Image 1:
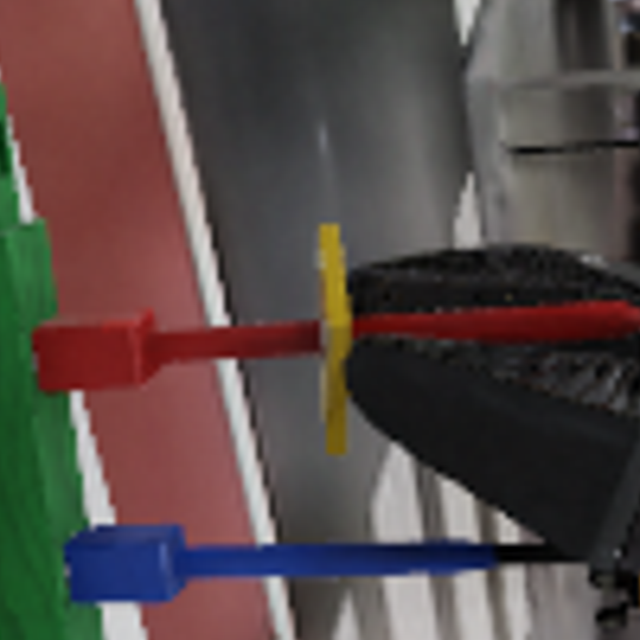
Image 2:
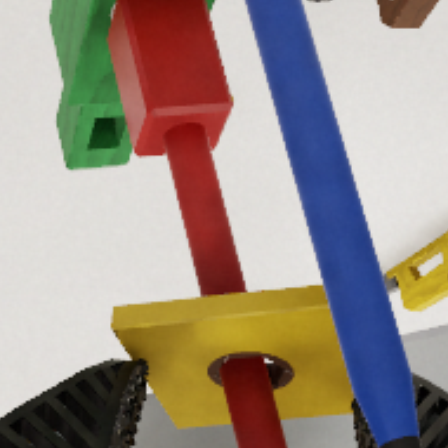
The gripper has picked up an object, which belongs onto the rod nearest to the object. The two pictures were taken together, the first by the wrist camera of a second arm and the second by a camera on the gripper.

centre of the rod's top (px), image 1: (149, 348)
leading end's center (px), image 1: (322, 340)
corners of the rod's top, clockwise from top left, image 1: (133, 322), (155, 307), (164, 373), (142, 390)
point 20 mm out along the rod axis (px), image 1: (257, 341)
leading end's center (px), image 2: (251, 349)
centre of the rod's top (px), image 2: (184, 134)
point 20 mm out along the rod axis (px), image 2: (217, 267)
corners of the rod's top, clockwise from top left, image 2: (148, 113), (237, 106), (218, 153), (133, 161)
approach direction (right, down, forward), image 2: [-0.24, -0.92, 0.32]
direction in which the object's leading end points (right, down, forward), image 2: [0.02, -0.88, 0.48]
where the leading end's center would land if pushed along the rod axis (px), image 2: (196, 133)
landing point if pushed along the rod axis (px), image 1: (146, 351)

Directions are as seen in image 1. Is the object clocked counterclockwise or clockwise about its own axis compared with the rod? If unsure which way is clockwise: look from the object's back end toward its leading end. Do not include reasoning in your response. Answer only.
counterclockwise

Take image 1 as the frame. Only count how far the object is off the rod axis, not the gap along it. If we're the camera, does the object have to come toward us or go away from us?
away from us

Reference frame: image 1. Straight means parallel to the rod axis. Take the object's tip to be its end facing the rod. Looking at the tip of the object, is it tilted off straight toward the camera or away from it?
Toward

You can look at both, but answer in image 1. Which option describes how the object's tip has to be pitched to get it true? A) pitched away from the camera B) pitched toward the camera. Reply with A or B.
A

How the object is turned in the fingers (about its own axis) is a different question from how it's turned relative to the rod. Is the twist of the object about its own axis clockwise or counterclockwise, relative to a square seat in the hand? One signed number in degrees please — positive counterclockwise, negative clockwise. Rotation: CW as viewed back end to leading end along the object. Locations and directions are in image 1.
19

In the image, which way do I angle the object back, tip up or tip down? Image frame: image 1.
Tip down
